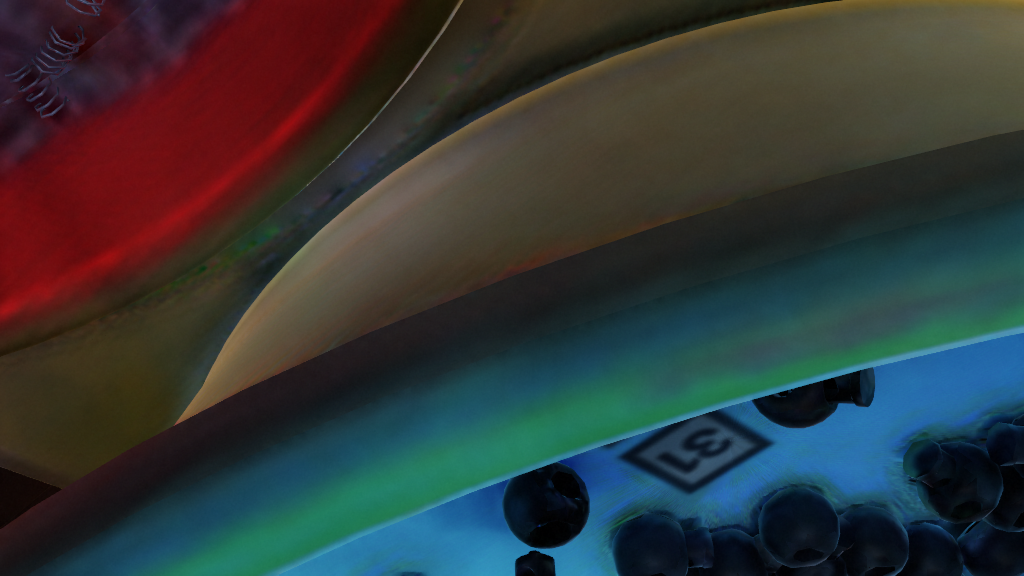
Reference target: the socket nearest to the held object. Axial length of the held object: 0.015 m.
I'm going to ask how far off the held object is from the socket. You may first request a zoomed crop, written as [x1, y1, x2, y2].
[450, 436, 590, 576]
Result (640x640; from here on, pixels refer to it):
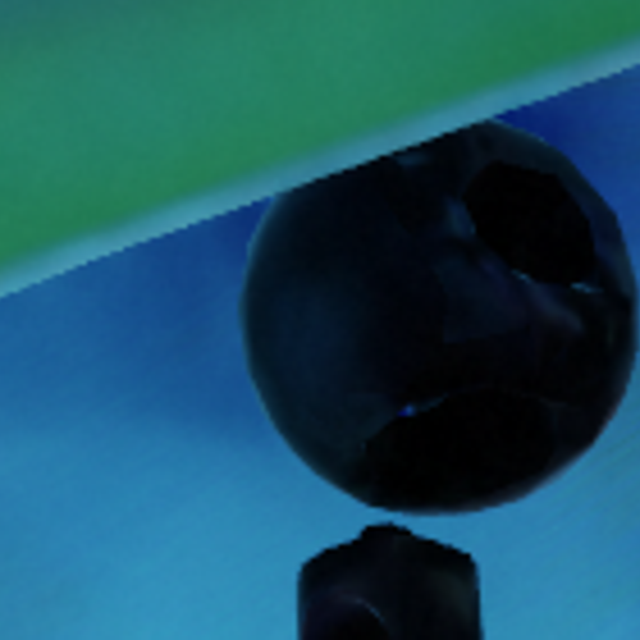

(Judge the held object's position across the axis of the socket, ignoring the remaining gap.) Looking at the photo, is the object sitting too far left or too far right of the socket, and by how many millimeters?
Too far left, 4 mm

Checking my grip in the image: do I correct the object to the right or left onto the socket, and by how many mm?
Right, 4 mm

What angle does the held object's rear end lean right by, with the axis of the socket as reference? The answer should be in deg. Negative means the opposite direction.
-6

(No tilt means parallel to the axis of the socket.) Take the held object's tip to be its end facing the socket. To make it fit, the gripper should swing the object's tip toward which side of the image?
Left

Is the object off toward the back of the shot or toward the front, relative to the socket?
Toward the back

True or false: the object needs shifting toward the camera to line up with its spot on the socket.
True
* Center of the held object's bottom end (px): (384,534)
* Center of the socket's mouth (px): (464,446)
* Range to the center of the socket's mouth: 23.3 cm
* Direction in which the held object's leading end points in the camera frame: [-0.04, -0.76, 0.64]
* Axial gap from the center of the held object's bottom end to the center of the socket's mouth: 1 mm
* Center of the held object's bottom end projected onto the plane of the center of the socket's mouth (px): (381,514)
